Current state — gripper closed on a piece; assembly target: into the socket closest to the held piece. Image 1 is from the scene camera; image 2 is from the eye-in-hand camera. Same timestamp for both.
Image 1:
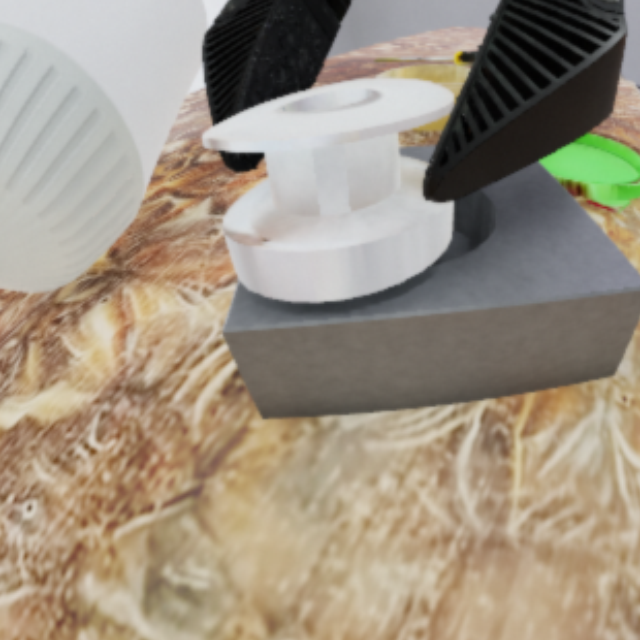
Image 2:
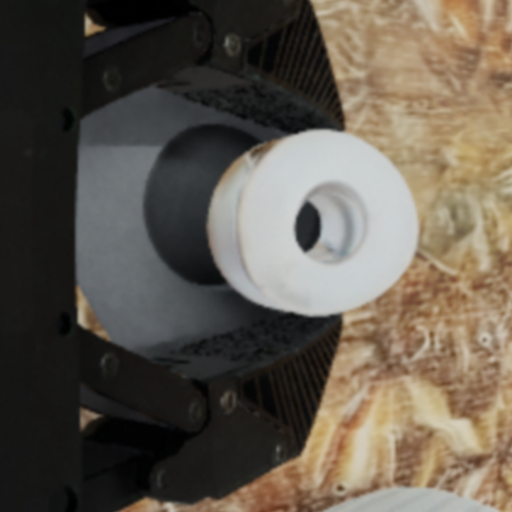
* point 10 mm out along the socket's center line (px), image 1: (394, 178)
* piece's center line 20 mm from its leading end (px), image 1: (328, 148)

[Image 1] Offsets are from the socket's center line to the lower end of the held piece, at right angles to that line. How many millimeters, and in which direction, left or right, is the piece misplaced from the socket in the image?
14.8 mm, left
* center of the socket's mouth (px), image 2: (232, 206)
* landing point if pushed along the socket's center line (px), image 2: (289, 227)
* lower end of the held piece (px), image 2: (293, 227)
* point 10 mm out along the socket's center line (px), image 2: (241, 205)
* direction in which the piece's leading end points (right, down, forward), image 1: [0.03, 0.79, 0.61]
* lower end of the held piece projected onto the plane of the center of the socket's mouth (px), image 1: (340, 242)
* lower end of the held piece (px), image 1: (338, 228)
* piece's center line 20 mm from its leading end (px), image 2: (317, 227)
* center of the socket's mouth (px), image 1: (396, 212)

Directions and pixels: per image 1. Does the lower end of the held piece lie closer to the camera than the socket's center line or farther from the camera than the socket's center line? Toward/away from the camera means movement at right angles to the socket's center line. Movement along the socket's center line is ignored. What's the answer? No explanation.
closer

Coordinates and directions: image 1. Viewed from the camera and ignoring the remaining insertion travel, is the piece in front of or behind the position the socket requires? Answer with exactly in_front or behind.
in_front

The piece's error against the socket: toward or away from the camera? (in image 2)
Away
